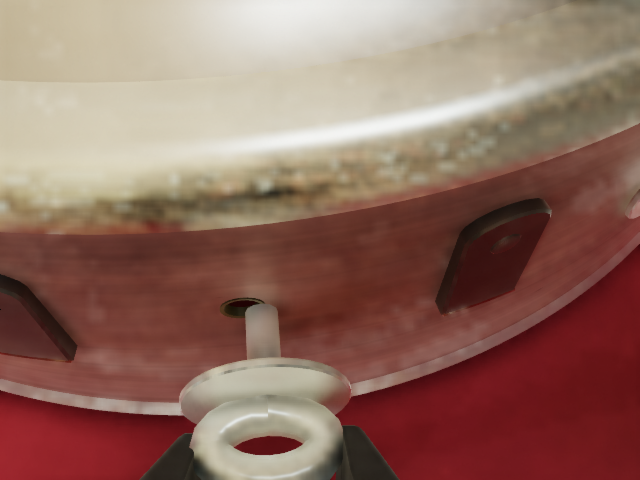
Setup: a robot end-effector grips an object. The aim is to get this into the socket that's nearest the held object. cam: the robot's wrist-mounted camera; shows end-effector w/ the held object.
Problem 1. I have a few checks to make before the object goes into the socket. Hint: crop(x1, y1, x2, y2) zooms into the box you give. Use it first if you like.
crop(150, 240, 390, 480)
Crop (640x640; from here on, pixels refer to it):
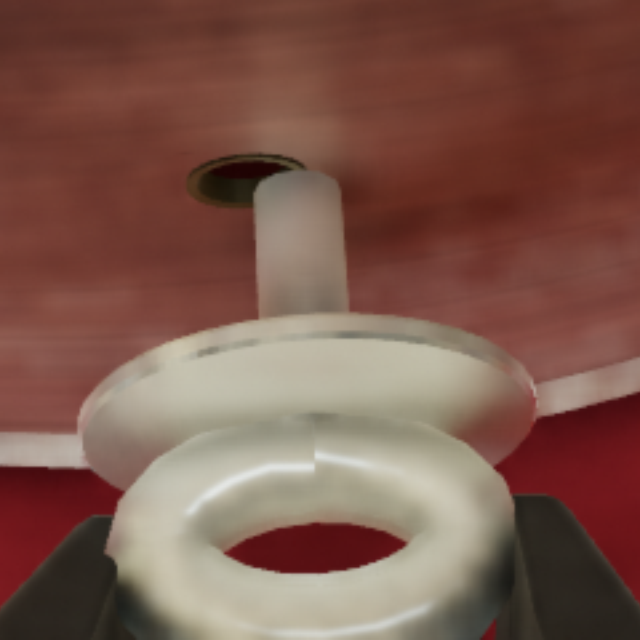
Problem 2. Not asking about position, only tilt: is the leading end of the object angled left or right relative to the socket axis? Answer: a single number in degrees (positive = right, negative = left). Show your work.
Leading end at (297, 191)
20 mm back along its center line: (313, 490)
If it were straight, that would be at (320, 501)
The difference has a component of 6.2 px left
At about 17.09 px/mm, that's 6.2 / 17.09 = 0.4 mm
Its back end leans asin(0.4 / 20) = 1° that way, so its leading end points right
Answer: 1
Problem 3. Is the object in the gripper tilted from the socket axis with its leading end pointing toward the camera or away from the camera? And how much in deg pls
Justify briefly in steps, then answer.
If it were straight, the object would be seen about 66° from end-on
It's seen about 60° from end-on
Its back end leans 66 - 60 = 6° toward the camera, so its leading end points away from the camera
Answer: 6° away
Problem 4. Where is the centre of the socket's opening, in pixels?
(247, 184)
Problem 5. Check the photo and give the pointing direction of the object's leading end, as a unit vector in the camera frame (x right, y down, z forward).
[-0.10, -0.81, 0.58]
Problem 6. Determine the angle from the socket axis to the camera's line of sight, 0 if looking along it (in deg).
66
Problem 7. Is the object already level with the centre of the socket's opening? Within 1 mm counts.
Yes
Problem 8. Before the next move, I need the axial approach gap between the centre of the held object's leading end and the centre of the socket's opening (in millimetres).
0.6
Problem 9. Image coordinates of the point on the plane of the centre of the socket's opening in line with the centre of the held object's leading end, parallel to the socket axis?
(296, 183)
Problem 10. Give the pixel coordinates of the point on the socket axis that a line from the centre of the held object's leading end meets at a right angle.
(248, 193)
